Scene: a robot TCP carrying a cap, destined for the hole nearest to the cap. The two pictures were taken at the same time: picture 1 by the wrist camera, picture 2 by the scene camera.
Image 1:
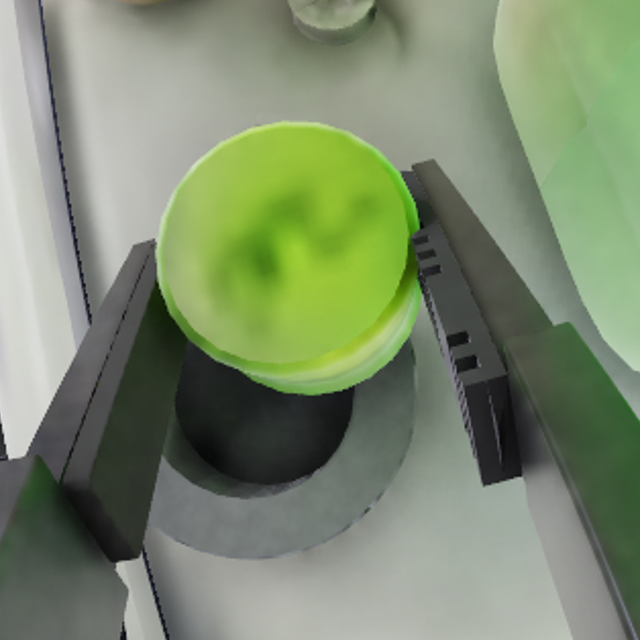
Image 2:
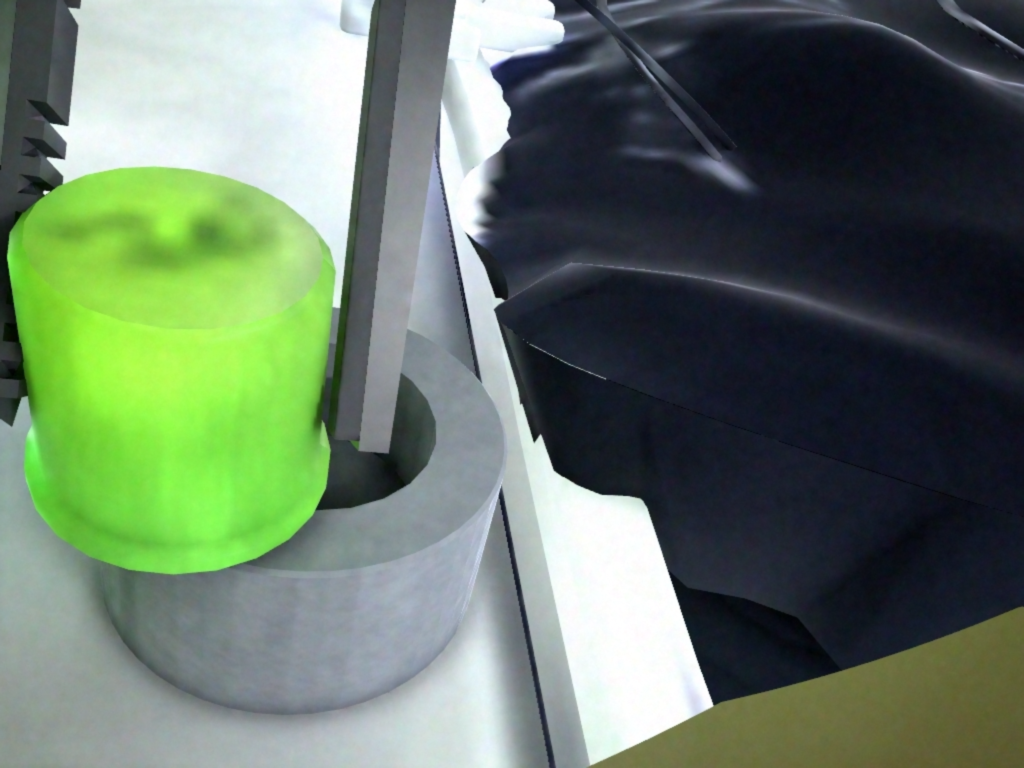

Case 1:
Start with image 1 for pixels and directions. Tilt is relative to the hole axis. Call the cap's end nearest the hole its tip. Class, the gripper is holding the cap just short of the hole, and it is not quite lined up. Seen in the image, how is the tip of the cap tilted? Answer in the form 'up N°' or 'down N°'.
down 3°

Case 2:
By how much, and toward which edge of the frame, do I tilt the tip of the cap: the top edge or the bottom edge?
3° toward the top edge

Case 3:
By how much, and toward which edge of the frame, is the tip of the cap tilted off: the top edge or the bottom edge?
3° toward the bottom edge

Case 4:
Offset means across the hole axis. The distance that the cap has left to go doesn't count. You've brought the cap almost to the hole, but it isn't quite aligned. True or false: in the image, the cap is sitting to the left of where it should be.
False

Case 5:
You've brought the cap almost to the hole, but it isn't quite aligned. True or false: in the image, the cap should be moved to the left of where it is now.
True

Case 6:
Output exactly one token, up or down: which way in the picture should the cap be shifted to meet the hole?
down

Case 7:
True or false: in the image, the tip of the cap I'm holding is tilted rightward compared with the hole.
True

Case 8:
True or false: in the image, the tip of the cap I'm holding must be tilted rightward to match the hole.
False
